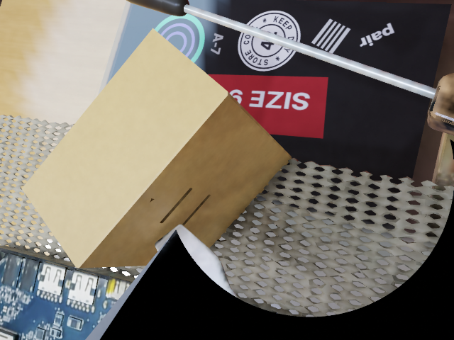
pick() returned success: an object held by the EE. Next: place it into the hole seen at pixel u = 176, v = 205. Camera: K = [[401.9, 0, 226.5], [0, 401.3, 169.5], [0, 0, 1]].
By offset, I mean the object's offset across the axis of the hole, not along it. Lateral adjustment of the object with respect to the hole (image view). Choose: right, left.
Right

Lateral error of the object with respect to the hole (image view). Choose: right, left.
Left

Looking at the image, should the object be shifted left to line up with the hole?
No

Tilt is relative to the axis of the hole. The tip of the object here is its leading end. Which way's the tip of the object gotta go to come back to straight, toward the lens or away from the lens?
Toward

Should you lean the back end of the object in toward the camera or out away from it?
away

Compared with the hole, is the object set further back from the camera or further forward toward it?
Further back

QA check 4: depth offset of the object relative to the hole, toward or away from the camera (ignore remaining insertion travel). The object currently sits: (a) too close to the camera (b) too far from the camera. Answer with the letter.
b

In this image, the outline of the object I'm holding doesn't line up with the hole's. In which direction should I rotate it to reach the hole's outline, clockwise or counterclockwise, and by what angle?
Counterclockwise, 11.8°.

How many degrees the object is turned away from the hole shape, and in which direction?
11.8° clockwise

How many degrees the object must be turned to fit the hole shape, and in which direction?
11.8° counterclockwise
